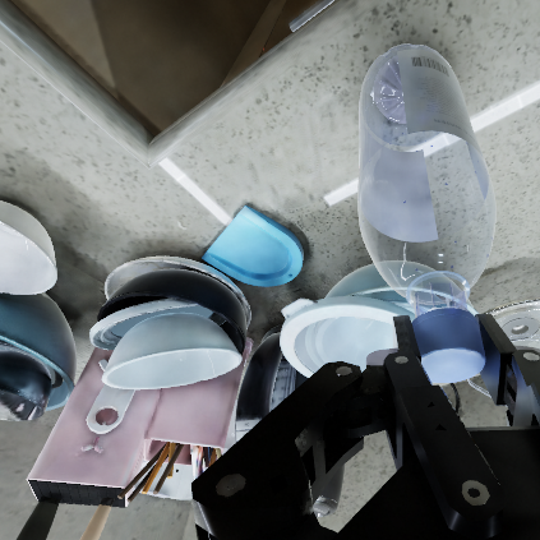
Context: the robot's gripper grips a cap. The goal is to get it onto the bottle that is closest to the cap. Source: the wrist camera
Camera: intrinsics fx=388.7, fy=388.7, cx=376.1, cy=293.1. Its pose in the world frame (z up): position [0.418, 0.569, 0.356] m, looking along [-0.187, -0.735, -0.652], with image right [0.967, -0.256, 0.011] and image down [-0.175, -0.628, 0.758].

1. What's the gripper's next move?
Shift the cap 5.6 mm further from the camera. Then guide it straight on.
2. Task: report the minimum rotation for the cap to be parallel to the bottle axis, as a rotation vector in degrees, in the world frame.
[-1, 0, 0]
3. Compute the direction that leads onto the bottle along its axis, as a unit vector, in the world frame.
[0.00, 0.00, -1.00]
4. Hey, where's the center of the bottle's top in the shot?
(442, 322)
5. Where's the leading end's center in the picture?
(443, 328)
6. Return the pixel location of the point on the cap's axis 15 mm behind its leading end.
(447, 359)
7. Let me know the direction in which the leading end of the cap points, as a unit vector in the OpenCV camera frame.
[-0.02, -0.77, 0.64]
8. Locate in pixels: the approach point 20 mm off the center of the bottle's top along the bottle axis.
(447, 361)
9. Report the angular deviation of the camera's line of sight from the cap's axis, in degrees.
56.2°
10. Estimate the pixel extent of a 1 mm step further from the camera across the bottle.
1.3
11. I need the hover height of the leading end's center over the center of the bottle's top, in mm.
7.2 mm
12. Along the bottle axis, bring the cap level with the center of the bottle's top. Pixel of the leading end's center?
(441, 315)
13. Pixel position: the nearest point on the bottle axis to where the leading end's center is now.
(444, 336)
